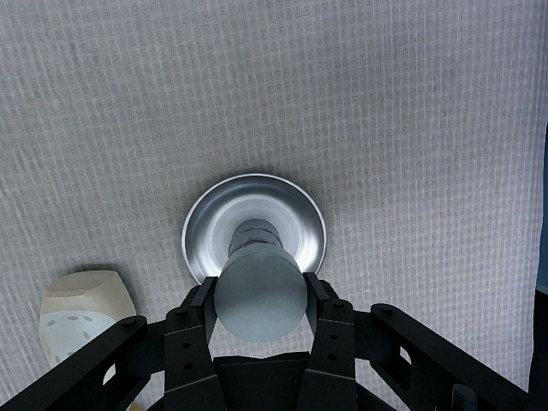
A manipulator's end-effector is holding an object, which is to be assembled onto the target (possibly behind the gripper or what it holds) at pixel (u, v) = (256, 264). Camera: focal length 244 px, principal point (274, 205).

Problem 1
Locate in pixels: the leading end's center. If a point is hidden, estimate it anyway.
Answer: (261, 282)
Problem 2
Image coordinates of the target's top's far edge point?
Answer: (257, 290)
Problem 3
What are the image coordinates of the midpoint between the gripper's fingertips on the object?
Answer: (261, 292)
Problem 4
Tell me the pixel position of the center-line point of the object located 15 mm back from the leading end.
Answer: (261, 293)
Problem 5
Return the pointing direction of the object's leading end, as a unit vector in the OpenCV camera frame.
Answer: [-0.06, -0.10, 0.99]
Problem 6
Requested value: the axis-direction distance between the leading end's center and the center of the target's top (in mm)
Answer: 38
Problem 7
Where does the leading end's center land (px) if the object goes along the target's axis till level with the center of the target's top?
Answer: (259, 257)
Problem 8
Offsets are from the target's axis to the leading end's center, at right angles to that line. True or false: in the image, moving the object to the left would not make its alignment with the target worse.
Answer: True
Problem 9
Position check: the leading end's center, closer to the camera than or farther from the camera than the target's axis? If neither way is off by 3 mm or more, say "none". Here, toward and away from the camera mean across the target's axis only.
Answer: Closer
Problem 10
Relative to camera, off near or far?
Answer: Near
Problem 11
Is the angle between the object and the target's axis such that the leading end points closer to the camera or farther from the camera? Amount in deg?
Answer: 6° farther
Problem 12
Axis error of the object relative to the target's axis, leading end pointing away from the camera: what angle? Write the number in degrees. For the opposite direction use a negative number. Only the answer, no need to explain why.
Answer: 6
